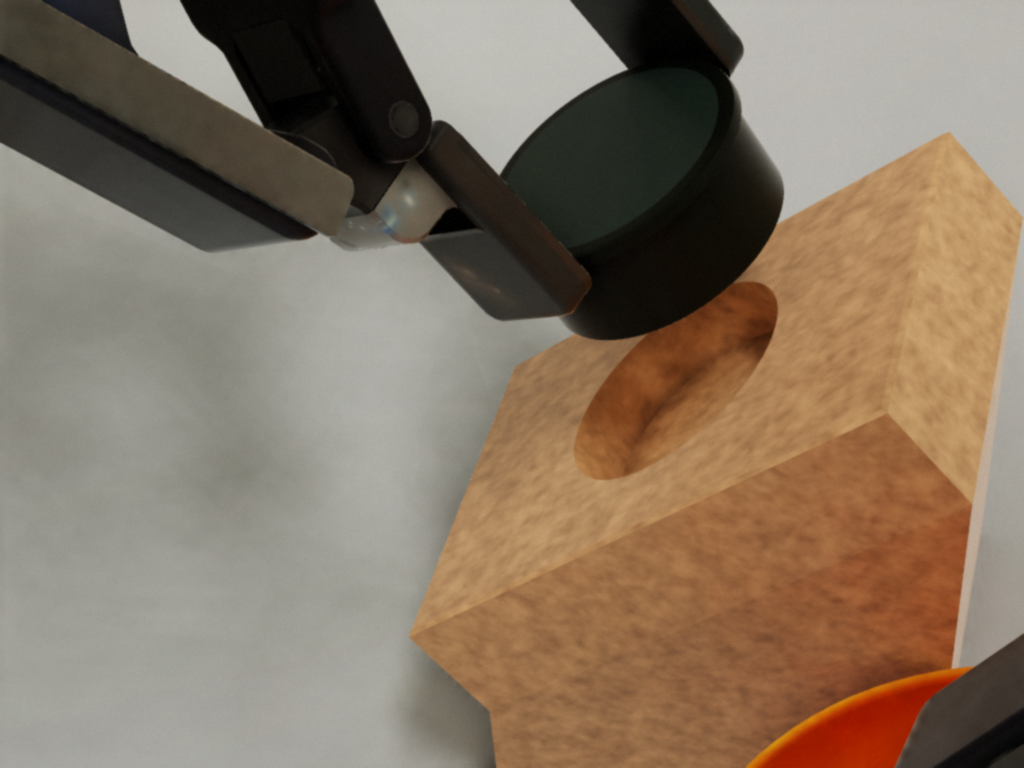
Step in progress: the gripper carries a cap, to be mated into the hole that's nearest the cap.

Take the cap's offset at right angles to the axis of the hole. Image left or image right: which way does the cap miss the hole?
Image right
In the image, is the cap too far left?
No
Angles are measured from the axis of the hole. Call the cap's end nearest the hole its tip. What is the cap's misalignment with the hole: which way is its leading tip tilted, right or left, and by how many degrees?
Left, 6 degrees
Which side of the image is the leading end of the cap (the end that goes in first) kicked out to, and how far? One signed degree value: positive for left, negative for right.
6°
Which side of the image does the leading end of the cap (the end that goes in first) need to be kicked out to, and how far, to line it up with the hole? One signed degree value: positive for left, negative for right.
-6°
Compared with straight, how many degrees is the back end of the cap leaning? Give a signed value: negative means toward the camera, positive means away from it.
-11°
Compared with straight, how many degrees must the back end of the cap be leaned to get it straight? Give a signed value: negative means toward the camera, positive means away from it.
+11°
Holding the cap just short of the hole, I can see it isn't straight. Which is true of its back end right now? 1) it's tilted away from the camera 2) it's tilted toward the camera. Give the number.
2
